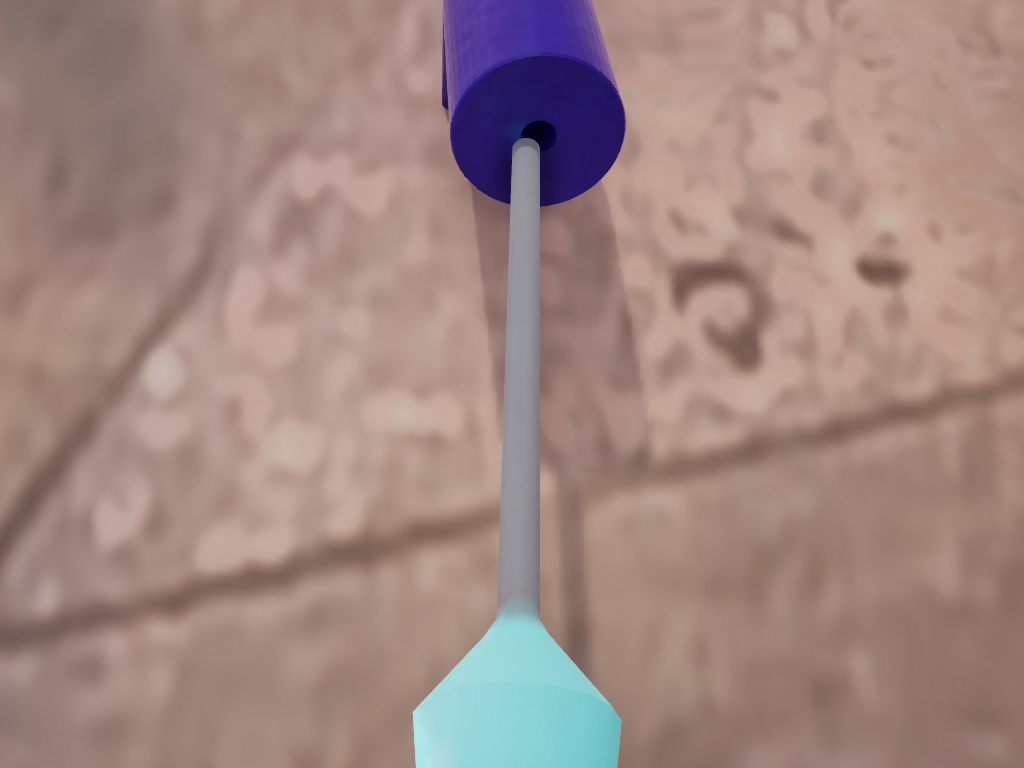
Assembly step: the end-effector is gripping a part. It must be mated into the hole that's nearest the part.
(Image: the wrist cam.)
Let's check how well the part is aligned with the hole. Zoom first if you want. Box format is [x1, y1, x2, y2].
[440, 100, 600, 260]
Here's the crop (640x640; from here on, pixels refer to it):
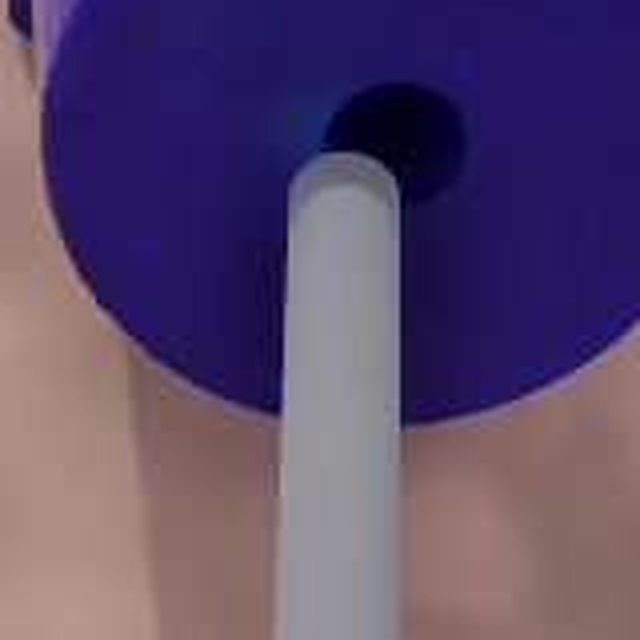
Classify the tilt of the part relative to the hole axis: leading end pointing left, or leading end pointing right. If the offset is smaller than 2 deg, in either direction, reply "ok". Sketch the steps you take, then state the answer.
Leading end at (344, 198)
30 mm back along its center line: (337, 625)
If it were straight, that would be at (408, 614)
The difference has a component of 72.3 px left
At about 24.26 px/mm, that's 72.3 / 24.26 = 3.0 mm
Its rear end leans asin(3.0 / 30) = 6° that way, so its leading end points right
Answer: Right
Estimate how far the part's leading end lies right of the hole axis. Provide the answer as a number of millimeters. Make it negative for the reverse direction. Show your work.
Leading end at (344, 198), hole at (394, 147)
Gap along the axis ≈ 3.2 mm
Pushed straight in, it lands at (338, 160)
Its miss has a component of 57.7 px left
Scale that way ≈ 21.21 px/mm
Offset = 57.7 / 21.21 = 2.7 mm
Answer: -2.7
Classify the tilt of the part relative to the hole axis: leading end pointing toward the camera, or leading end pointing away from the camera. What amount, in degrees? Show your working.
If it were straight, the part would be seen about 34° from end-on
It's seen about 35° from end-on
Its rear end leans 35 - 34 = 1° away from the camera, so its leading end points toward the camera
Answer: 1 deg toward
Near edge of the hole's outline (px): (384, 83)
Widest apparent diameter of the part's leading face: 110 px
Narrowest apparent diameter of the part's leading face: 93 px
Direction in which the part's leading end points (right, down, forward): [0.02, -0.76, 0.65]
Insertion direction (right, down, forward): [-0.08, -0.74, 0.66]
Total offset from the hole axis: 2.7 mm
